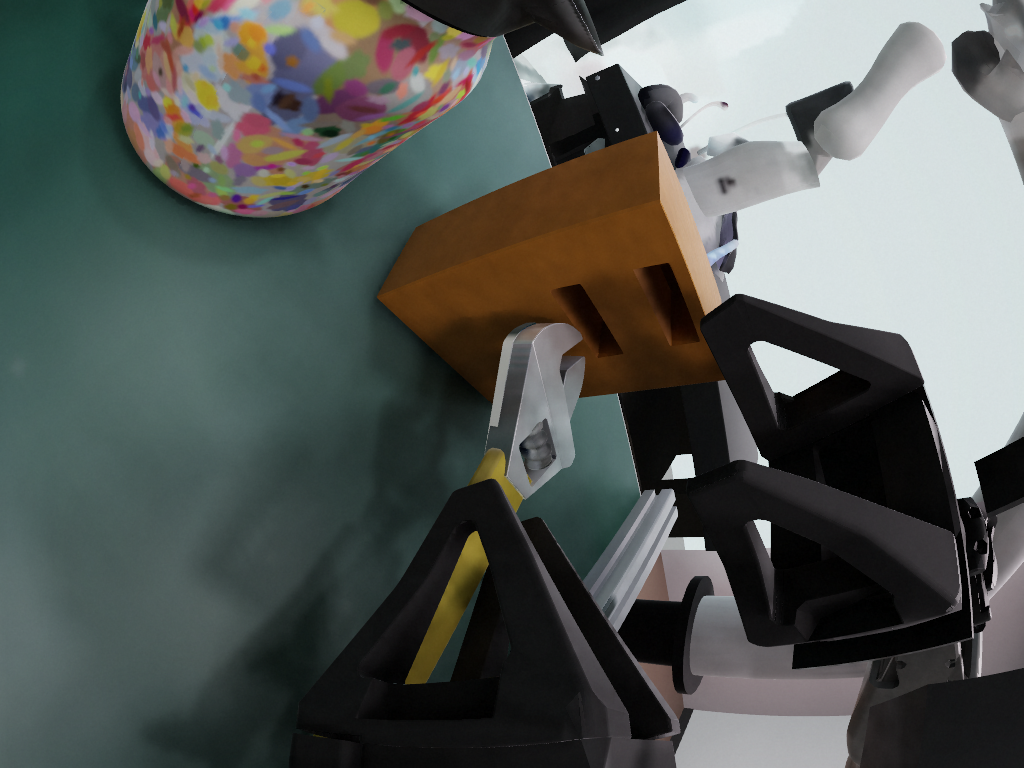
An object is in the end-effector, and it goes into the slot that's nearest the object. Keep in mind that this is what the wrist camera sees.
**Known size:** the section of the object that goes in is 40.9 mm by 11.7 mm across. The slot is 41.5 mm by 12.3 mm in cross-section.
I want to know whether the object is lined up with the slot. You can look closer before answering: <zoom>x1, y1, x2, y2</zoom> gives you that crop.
<zoom>420, 240, 720, 540</zoom>
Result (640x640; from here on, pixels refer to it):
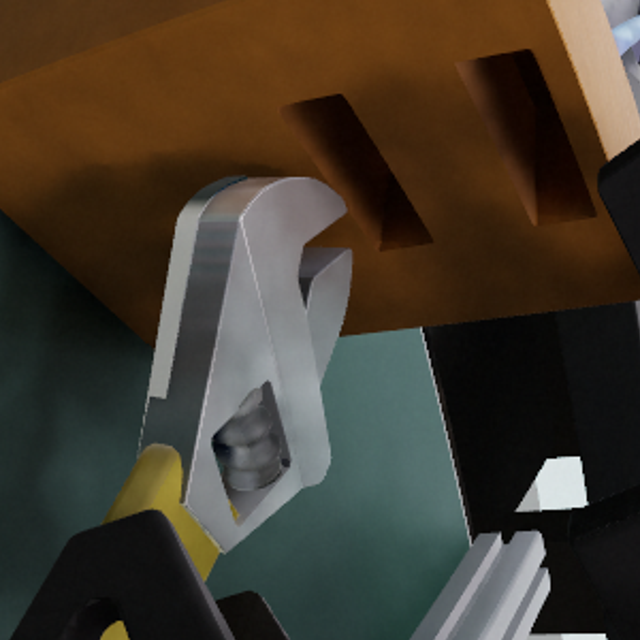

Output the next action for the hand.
Swing the object's tail end 12.8° right and 3.4° to the far side, pivoting on its leading end. Turn it 4.1° counterclockwise, as seen from its tail end. Move the object 6.6 mm right and 4.4 mm to the near side. Then slide it straight in.
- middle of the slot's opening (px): (360, 179)
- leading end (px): (320, 197)
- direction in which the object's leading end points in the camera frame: [0.44, -0.74, 0.51]
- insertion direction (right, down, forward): [0.23, -0.83, 0.50]
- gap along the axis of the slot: 2.3 mm
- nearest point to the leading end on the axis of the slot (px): (359, 189)
